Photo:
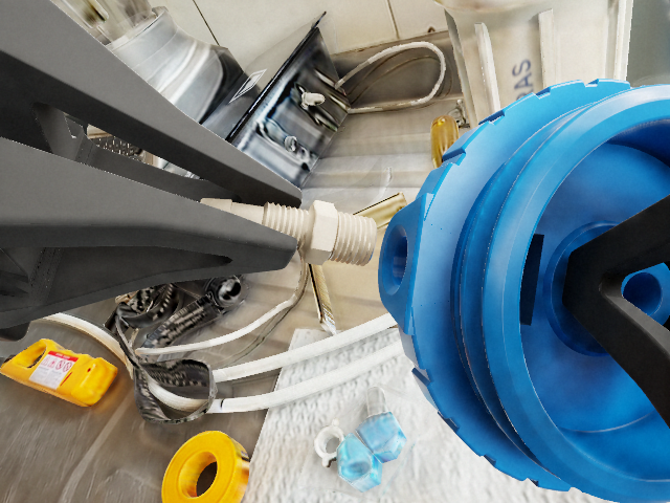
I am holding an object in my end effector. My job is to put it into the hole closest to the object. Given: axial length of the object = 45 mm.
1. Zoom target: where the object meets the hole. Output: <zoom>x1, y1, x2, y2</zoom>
<zoom>190, 120, 420, 350</zoom>
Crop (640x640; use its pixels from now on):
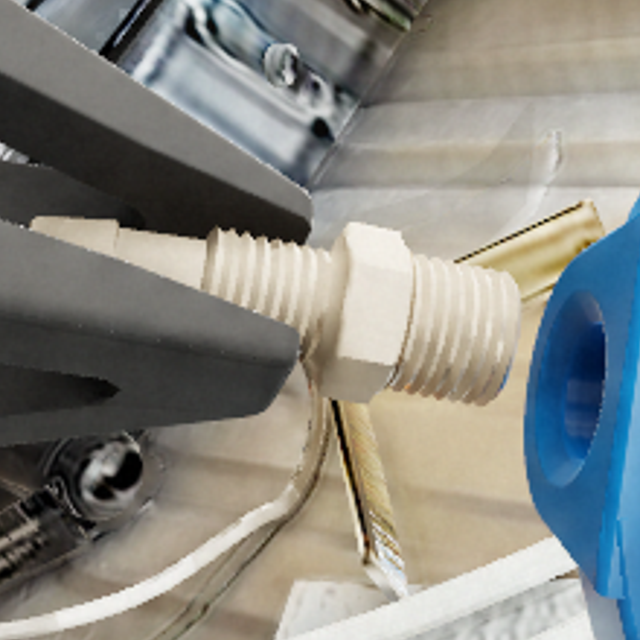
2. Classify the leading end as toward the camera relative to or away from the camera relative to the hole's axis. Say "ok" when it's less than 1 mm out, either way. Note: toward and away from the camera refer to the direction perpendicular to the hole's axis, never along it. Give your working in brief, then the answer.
Leading end at (497, 340), hole at (568, 388)
Gap along the axis ≈ 7.2 mm
Pushed straight in, it lands at (567, 350)
Its miss has a component of 6.0 px away from the camera
Scale that way ≈ 3.35 px/mm
Offset = 6.0 / 3.35 = 1.8 mm
Answer: Away
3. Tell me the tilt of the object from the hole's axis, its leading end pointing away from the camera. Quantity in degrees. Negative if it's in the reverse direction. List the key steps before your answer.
If it were straight, the object would be seen about 74° from end-on
It's seen about 71° from end-on
Its rear end leans 74 - 71 = 3° toward the camera, so its leading end points away from the camera
Answer: 3
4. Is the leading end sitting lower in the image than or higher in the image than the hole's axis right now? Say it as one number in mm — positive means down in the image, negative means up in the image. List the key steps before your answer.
Leading end at (497, 340), hole at (568, 388)
Gap along the axis ≈ 7.2 mm
Pushed straight in, it lands at (567, 350)
Its miss has a component of 37.6 px up in the image
Scale that way ≈ 10.28 px/mm
Offset = 37.6 / 10.28 = 3.7 mm
Answer: -3.7
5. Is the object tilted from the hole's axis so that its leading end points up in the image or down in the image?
Down
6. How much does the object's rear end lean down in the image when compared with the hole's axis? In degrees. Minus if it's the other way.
-2
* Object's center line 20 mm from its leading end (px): (297, 301)
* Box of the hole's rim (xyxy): [538, 301, 601, 477]
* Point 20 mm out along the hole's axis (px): (366, 360)
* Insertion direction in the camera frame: [0.97, 0.13, 0.20]
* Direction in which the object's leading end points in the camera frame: [0.95, 0.17, 0.25]
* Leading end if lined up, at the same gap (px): (497, 378)
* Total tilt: 4 degrees
